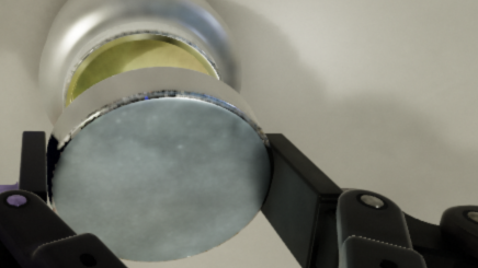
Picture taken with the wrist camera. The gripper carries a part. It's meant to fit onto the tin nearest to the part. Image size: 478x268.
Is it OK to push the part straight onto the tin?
No. Tilt the part's tail end 2.4° to the left and 10.9° nearer to the camera, pivoting on its leading end. Then push it straight on.
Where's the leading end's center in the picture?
(151, 156)
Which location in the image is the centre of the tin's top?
(143, 108)
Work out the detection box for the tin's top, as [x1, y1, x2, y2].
[62, 30, 227, 178]
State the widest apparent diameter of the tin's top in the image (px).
166
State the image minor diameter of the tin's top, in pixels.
147
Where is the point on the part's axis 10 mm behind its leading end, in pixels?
(157, 179)
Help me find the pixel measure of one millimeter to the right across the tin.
2.8
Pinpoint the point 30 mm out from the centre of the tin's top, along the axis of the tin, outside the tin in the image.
(151, 147)
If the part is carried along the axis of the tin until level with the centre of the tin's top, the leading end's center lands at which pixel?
(142, 108)
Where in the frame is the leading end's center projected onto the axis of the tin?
(153, 156)
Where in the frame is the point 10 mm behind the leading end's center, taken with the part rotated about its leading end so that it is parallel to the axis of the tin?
(155, 174)
